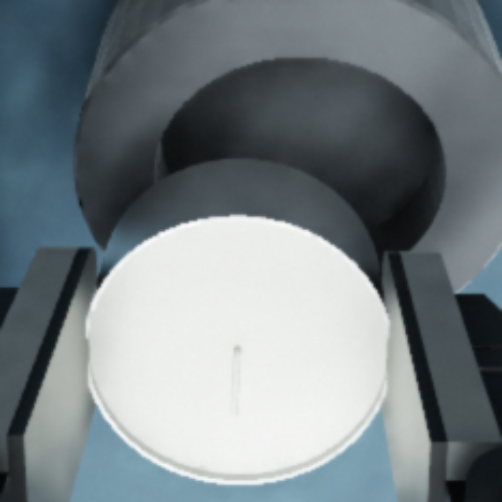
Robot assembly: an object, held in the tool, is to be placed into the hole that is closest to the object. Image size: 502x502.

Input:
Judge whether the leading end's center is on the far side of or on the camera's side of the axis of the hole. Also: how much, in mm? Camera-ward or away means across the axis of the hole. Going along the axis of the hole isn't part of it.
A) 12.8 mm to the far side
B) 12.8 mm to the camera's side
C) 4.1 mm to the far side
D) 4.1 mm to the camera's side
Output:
A
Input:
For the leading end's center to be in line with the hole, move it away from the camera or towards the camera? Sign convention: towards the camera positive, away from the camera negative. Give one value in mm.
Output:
12.8
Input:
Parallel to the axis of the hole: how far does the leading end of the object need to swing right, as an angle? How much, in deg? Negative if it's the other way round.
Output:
0
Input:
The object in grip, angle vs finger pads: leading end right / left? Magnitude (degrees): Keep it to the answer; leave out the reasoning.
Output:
0°
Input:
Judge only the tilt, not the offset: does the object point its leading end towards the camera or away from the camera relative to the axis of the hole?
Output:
away
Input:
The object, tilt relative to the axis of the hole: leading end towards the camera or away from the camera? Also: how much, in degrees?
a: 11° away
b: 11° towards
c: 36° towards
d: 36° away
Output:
a
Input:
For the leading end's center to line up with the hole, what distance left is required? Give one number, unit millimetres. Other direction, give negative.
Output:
-8.0
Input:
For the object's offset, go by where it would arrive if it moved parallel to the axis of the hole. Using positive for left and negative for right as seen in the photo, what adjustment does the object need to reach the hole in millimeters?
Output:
-8.0 mm
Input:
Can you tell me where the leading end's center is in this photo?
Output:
(241, 283)
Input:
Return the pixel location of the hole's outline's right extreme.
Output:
(446, 181)
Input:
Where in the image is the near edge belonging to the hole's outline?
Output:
(301, 56)
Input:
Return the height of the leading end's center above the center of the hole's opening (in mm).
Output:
5.9
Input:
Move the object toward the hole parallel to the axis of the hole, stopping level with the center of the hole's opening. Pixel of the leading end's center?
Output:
(242, 252)
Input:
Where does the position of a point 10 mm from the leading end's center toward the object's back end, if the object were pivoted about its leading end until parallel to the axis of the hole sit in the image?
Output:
(238, 341)
